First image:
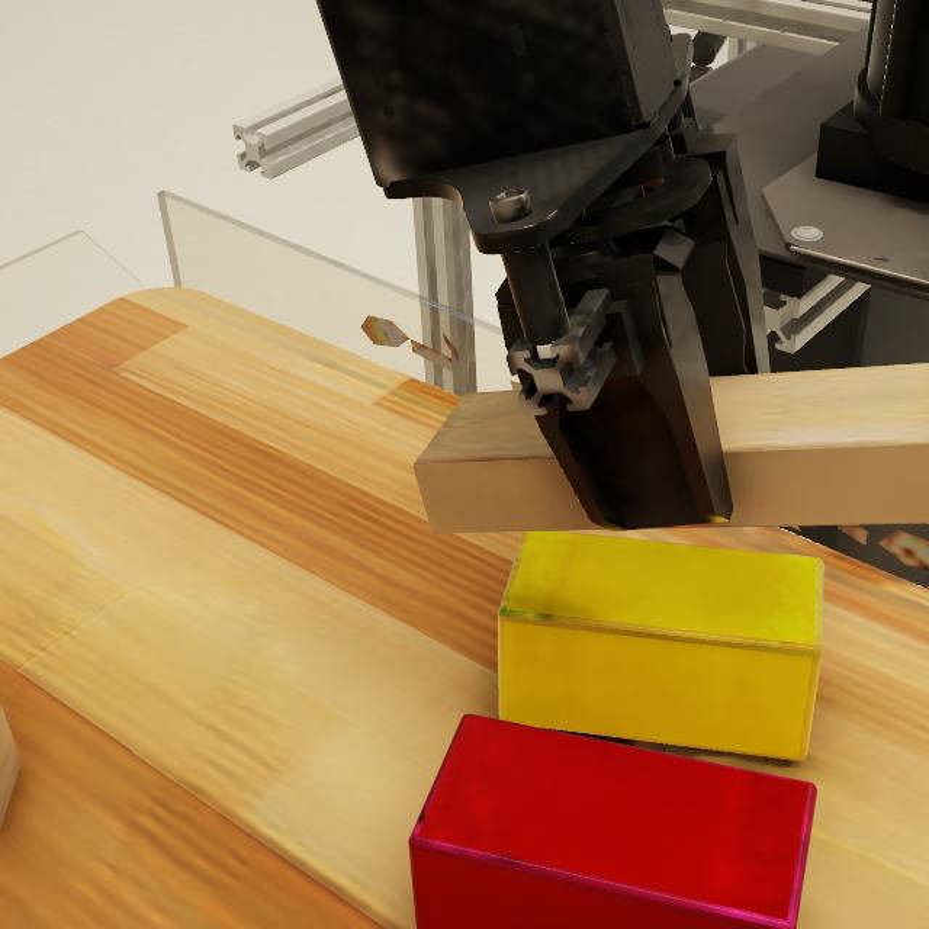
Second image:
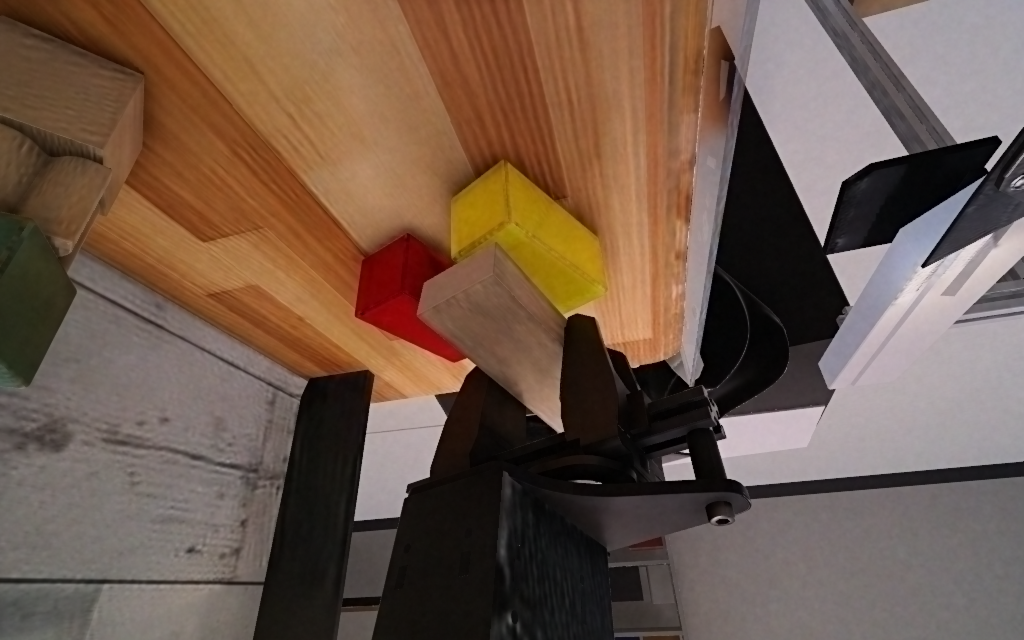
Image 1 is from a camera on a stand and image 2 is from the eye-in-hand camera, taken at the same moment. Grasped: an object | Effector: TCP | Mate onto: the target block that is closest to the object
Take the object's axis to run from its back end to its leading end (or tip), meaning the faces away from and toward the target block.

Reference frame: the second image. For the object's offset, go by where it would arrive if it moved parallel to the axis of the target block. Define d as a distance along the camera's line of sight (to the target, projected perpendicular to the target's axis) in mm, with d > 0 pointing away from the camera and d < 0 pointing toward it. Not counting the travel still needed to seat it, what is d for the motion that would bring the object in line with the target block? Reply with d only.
-4
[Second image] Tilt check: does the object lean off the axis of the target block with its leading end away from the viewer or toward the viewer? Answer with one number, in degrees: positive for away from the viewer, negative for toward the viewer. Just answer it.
+14
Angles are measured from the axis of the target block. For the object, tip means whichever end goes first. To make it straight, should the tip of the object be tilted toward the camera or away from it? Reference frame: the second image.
The tip should be tilted 14° toward the camera.
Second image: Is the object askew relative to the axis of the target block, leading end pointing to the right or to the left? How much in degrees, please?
Right, 3°
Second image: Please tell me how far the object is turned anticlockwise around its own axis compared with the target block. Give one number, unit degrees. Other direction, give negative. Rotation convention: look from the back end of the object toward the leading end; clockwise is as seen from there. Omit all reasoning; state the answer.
-6
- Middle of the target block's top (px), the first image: (663, 583)
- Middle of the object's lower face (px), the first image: (685, 487)
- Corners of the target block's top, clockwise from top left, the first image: (522, 522), (825, 553), (823, 652), (495, 614)
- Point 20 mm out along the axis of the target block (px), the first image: (667, 499)
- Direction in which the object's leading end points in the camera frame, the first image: [0.23, 0.87, 0.44]
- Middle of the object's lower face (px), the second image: (540, 343)
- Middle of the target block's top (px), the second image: (535, 278)
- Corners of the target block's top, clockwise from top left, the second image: (448, 260), (509, 221), (610, 294), (554, 320)
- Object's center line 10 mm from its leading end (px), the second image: (541, 365)
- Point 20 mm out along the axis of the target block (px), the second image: (539, 325)
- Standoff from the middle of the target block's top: 25 mm
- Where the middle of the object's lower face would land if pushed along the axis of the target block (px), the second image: (535, 284)
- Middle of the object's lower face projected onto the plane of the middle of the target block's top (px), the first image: (679, 593)
